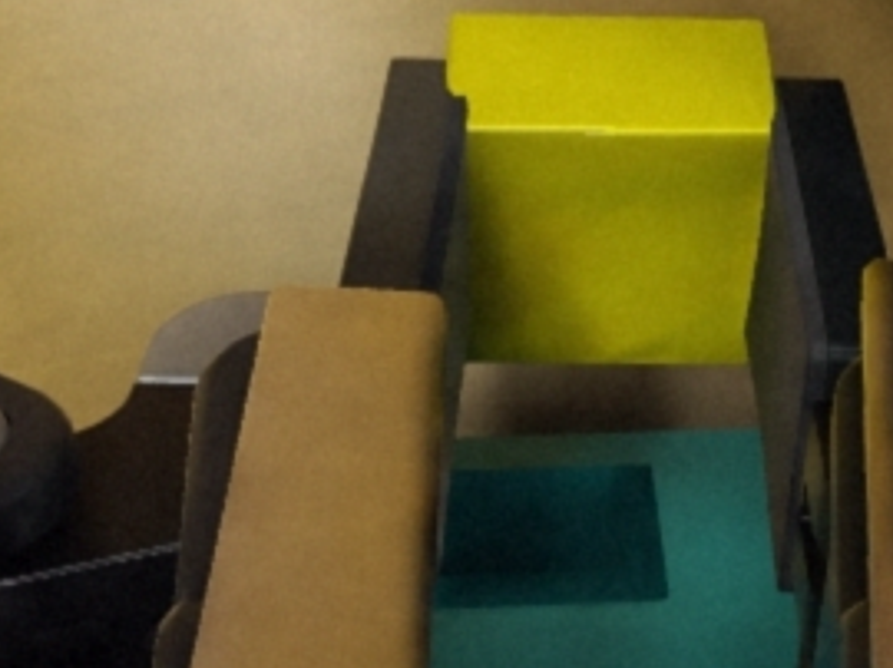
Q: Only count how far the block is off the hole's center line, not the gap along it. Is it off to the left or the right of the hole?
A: right
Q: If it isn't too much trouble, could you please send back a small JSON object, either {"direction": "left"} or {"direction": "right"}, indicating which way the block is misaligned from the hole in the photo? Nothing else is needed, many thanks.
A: {"direction": "right"}
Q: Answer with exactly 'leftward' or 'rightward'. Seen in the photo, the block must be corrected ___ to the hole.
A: leftward
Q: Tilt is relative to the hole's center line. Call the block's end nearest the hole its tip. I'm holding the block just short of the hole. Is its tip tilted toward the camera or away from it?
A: Away from the camera.
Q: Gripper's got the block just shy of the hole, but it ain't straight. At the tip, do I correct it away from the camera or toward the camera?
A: Toward
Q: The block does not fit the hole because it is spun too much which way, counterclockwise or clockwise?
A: clockwise
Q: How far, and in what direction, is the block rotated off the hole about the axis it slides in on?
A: 3 degrees clockwise
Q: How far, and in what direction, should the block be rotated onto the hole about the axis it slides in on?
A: 3 degrees counterclockwise
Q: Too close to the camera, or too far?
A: Too far.
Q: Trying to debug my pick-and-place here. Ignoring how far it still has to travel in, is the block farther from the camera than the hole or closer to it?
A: Farther
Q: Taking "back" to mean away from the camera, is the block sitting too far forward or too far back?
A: too far back
